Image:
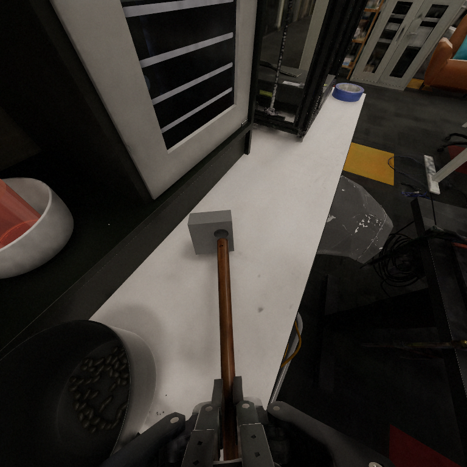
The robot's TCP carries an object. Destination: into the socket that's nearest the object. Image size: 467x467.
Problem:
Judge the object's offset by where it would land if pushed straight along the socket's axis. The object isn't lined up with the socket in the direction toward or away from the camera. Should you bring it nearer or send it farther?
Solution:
Nearer
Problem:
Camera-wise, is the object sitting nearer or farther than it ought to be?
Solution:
farther
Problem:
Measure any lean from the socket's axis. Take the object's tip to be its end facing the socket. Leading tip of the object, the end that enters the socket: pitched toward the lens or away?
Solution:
Toward the lens
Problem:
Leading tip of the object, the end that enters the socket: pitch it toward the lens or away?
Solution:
Away
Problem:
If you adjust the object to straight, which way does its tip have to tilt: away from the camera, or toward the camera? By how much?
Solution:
Away from the camera, 7 degrees
